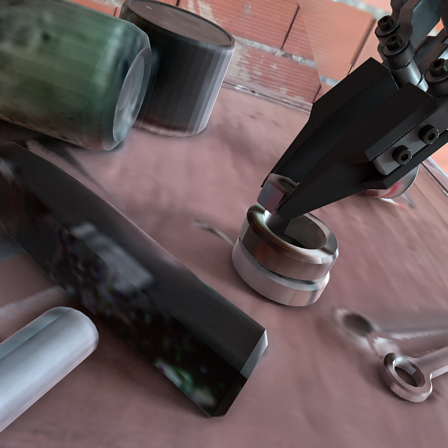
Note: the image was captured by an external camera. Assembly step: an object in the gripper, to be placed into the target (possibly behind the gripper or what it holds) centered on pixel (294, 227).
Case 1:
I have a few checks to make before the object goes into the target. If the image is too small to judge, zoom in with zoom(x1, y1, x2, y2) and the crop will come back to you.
zoom(170, 130, 360, 320)
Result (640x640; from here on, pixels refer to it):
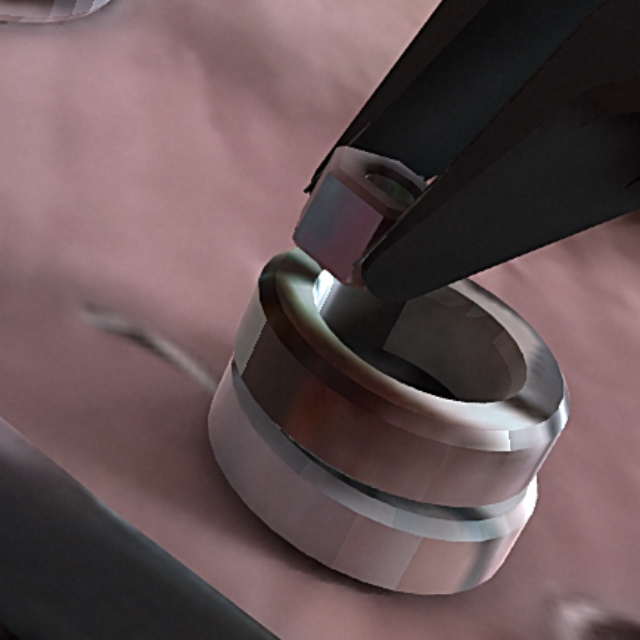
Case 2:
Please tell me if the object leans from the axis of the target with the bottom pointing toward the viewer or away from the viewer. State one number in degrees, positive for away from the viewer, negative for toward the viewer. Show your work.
Bottom at (350, 258)
10 mm back along its center line: (393, 183)
If it were straight, that would be at (386, 182)
The difference has a component of 2.9 px away from the viewer
At about 3.89 px/mm, that's 2.9 / 3.89 = 0.7 mm
Its top leans asin(0.7 / 10) = 4° that way, so its bottom points toward the viewer
Final answer: -4
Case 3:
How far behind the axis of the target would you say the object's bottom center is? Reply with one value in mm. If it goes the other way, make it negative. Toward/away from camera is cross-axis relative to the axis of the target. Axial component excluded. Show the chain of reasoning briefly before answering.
Bottom at (350, 258), target at (420, 329)
Gap along the axis ≈ 6.4 mm
Pushed straight in, it lands at (327, 305)
Its miss has a component of 19.6 px toward the viewer
Scale that way ≈ 4.26 px/mm
Offset = 19.6 / 4.26 = 4.6 mm
Final answer: -4.6
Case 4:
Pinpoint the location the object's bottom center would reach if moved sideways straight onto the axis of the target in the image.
(443, 284)
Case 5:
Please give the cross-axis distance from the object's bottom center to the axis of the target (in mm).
11.4
